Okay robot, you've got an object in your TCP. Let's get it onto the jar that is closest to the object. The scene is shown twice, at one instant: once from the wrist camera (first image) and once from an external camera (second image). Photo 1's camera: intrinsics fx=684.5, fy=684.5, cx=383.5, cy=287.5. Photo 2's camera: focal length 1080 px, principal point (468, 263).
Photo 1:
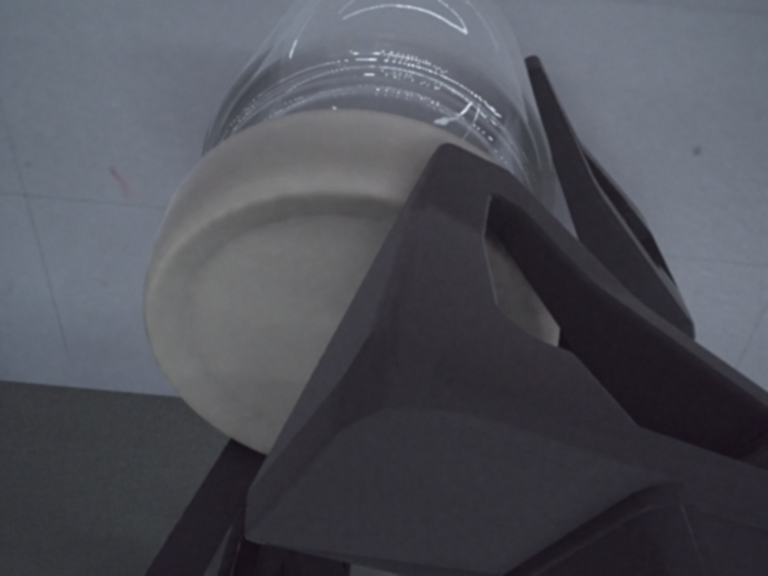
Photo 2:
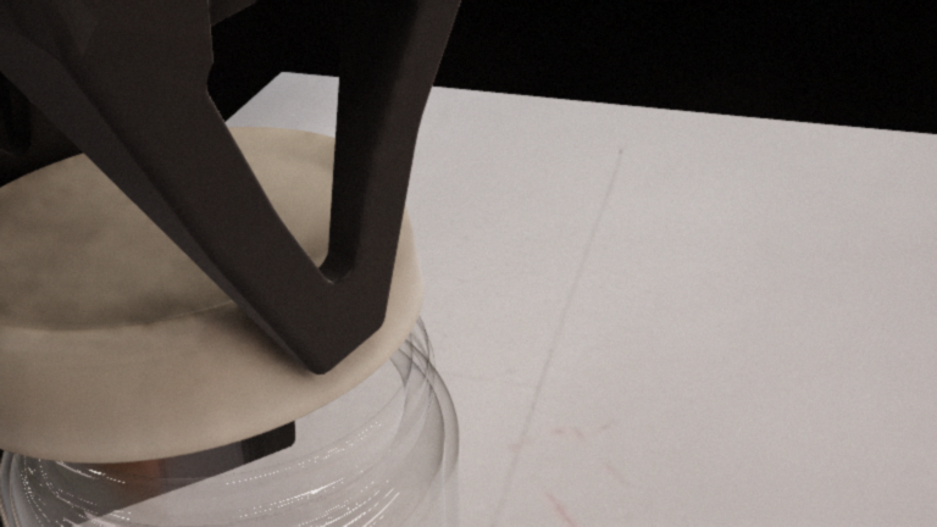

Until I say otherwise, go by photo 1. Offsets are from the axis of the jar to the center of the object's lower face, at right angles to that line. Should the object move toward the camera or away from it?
toward
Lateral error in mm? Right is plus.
-0.8 mm
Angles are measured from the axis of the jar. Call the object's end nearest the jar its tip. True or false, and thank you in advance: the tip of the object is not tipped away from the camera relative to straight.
True
